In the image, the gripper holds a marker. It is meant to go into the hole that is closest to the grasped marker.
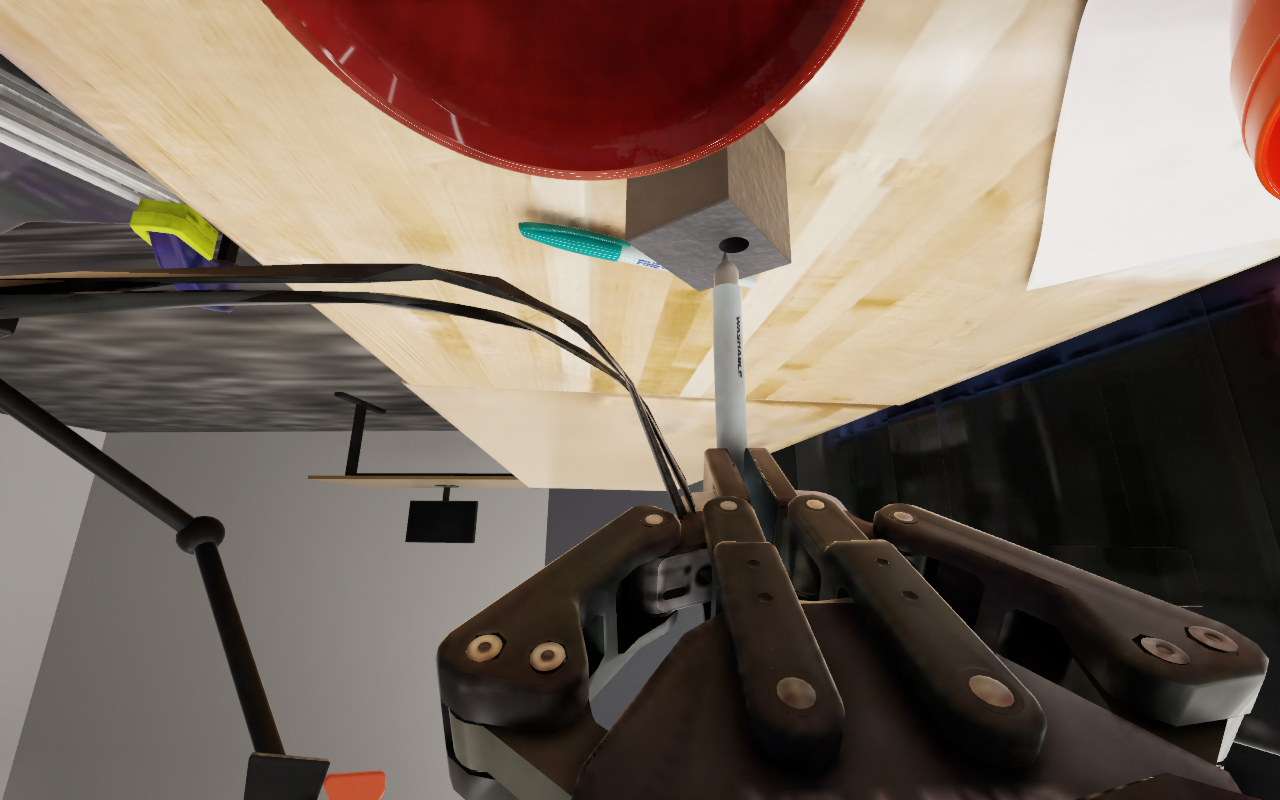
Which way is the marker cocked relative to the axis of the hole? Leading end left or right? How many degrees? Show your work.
Leading end at [725, 252]
50 mm back along its center line: [729, 384]
If it were straight, that would be at [728, 384]
The difference has a component of 1.0 px right
At about 2.97 px/mm, that's 1.0 / 2.97 = 0.3 mm
Its rear end leans asin(0.3 / 50) = 0° that way
Answer: 0 degrees

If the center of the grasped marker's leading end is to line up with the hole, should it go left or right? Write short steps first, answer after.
Leading end at [725, 252], hole at [733, 245]
Gap along the axis ≈ 4.0 mm
Pushed straight in, it lands at [724, 243]
Its miss has a component of 8.8 px left
Scale that way ≈ 2.76 px/mm
Offset = 8.8 / 2.76 = 3.2 mm
Answer: Right

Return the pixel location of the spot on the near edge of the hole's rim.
[733, 237]

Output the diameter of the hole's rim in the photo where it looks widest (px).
30 px

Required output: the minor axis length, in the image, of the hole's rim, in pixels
16 px

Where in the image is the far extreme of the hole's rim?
[733, 253]

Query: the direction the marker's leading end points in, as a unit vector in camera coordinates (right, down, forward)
[0.01, -0.97, 0.23]
